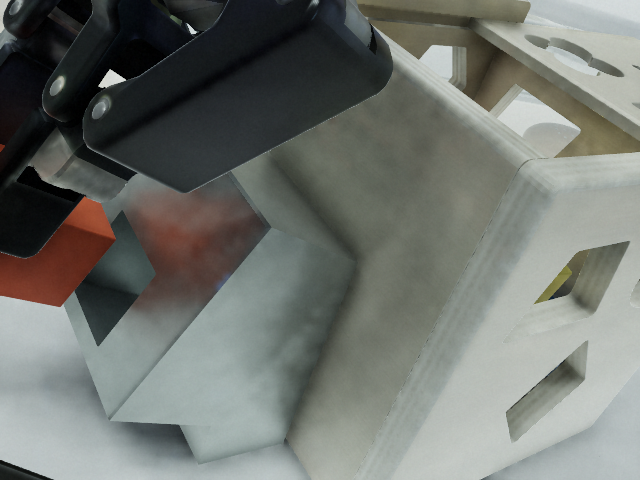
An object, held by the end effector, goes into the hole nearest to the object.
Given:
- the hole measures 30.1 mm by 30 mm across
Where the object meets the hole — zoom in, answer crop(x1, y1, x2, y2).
crop(0, 90, 320, 410)
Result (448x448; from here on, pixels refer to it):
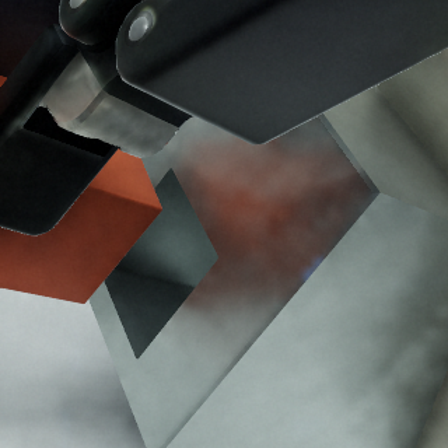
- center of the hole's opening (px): (154,261)
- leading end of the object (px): (106,211)
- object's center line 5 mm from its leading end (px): (85,205)
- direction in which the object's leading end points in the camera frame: [0.59, 0.25, 0.77]
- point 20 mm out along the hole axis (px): (70,240)
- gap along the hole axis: 8.1 mm
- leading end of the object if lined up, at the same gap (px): (122,253)
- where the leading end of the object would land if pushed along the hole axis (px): (138,220)
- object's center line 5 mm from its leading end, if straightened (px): (85,205)
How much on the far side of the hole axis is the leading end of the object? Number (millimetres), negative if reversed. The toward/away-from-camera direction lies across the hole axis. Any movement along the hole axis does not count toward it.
10.3
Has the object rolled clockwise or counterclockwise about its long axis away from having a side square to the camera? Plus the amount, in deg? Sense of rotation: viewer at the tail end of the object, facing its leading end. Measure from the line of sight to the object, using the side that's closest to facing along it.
clockwise, 35 deg
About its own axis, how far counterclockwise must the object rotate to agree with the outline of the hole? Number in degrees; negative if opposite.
3
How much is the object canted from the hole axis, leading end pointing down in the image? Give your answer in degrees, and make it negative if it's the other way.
0
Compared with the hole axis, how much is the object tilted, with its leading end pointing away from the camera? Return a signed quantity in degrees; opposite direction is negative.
0
